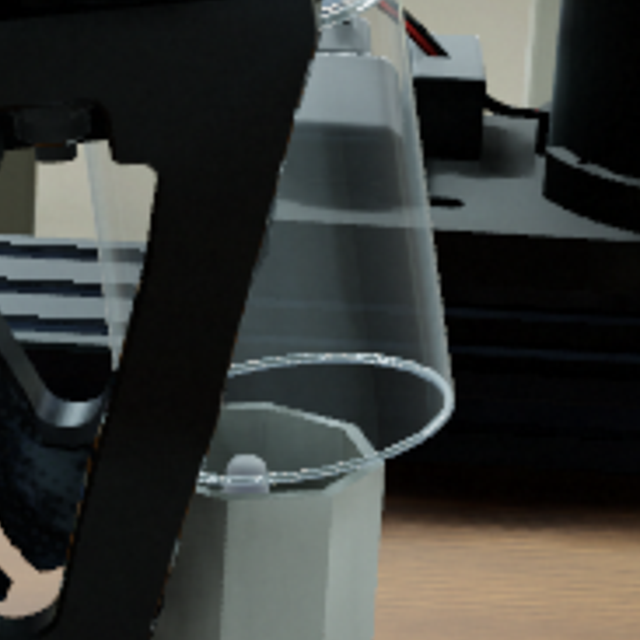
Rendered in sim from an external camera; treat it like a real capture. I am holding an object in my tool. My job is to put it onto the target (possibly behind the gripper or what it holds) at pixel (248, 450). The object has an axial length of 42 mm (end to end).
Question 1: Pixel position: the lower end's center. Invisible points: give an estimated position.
(289, 420)
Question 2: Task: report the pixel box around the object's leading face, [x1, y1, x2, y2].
[125, 358, 454, 485]
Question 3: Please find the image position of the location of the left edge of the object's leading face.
(124, 438)
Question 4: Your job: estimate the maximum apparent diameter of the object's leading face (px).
331
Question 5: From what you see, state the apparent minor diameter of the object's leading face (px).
119
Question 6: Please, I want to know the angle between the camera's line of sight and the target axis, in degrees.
69
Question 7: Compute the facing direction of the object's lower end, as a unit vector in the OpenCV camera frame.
[0.12, 0.92, 0.37]
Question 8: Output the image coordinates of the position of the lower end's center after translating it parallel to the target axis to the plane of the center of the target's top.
(287, 454)
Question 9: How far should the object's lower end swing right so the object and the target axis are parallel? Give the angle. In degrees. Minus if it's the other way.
-10
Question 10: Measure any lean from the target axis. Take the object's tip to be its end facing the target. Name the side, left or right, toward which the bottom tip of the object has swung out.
right
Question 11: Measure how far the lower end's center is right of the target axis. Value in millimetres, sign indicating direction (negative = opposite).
3.6
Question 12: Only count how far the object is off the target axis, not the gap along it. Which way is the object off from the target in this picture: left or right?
right
